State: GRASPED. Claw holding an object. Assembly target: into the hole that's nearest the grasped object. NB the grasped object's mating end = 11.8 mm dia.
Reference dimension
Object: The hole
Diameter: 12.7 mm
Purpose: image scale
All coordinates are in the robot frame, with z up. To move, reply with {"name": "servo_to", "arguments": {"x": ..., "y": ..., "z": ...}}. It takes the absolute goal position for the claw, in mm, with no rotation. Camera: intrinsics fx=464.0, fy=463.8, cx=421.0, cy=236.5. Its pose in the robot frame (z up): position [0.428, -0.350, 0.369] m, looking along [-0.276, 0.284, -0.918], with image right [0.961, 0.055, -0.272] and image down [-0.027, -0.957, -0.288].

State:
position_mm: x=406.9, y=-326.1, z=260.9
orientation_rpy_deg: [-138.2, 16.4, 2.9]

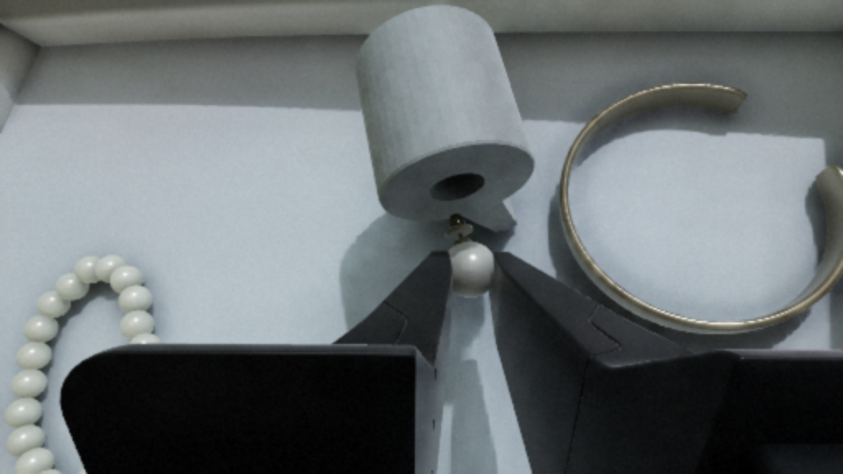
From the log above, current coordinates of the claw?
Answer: x=406.9, y=-326.1, z=260.9

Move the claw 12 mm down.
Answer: {"name": "servo_to", "arguments": {"x": 406.9, "y": -326.1, "z": 248.9}}

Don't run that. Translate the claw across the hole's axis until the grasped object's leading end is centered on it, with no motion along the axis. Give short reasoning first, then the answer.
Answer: Now at x=406.9, y=-326.1, z=260.9
Move by x=3.0, y=0.8, z=9.1
x: 406.9 + 3.0 = 409.9
y: -326.1 + 0.8 = -325.3
z: 260.9 + 9.1 = 270.0
So: {"name": "servo_to", "arguments": {"x": 409.9, "y": -325.3, "z": 270.0}}
